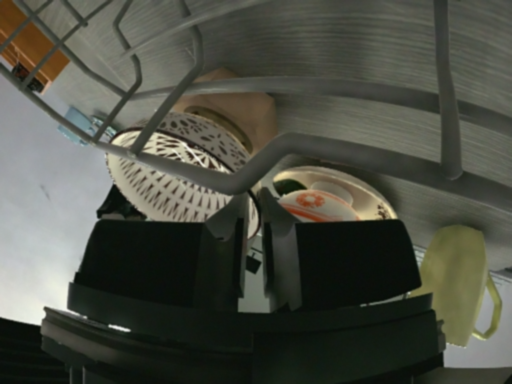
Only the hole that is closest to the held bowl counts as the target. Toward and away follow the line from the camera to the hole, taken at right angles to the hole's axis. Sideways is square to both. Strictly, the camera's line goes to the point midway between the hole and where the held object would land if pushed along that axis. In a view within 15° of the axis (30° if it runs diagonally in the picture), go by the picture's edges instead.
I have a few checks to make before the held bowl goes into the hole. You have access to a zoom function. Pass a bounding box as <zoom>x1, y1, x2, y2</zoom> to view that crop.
<zoom>120, 70, 280, 230</zoom>
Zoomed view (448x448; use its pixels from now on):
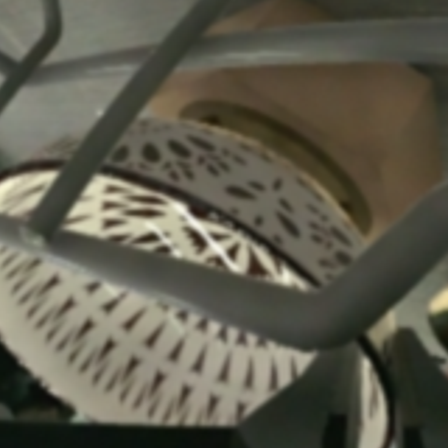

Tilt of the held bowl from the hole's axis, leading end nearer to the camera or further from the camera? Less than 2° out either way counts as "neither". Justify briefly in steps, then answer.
If it were straight, the held bowl would be seen about 70° from end-on
It's seen about 47° from end-on
Its rear end leans 70 - 47 = 23° nearer to the camera, so its leading end points further from the camera
Final answer: Further

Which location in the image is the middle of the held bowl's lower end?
[252, 202]

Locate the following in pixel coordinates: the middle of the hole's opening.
[271, 177]

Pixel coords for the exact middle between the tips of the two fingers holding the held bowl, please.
[384, 319]

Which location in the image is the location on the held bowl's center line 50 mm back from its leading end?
[173, 332]

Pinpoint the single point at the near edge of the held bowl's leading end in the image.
[286, 150]

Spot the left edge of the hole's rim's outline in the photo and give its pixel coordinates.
[194, 128]

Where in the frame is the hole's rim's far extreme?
[253, 204]

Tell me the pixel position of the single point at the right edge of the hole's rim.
[347, 227]

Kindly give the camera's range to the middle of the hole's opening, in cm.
19.0 cm

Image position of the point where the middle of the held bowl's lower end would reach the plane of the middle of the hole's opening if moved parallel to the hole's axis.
[269, 176]
